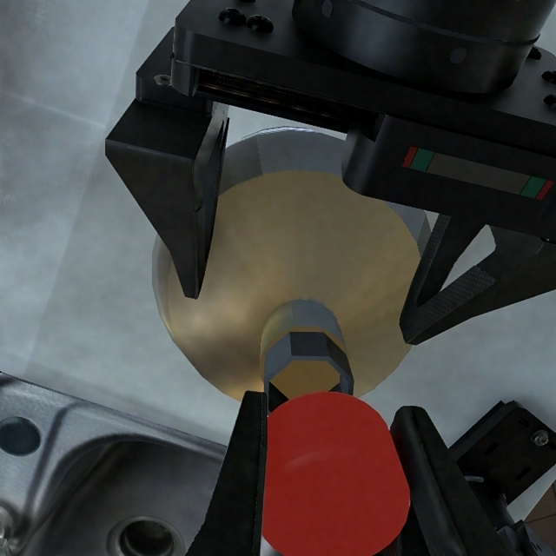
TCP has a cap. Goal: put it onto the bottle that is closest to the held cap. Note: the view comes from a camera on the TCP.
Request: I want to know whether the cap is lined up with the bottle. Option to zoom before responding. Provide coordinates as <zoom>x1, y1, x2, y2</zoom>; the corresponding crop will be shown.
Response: <zoom>220, 296, 480, 556</zoom>
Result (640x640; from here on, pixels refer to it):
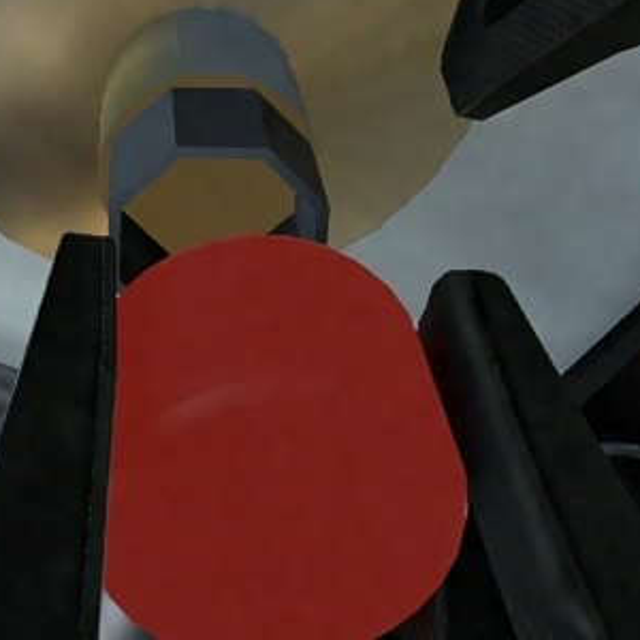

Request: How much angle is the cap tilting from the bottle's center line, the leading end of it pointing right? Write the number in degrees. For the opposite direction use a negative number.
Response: 0

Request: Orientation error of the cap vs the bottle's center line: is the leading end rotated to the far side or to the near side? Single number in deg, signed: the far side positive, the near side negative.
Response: -4

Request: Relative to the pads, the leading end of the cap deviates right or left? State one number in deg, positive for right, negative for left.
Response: 0
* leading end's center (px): (251, 365)
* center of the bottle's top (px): (217, 247)
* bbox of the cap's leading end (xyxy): [88, 228, 414, 490]
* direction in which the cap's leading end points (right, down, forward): [-0.02, -0.37, 0.93]
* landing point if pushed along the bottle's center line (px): (233, 246)
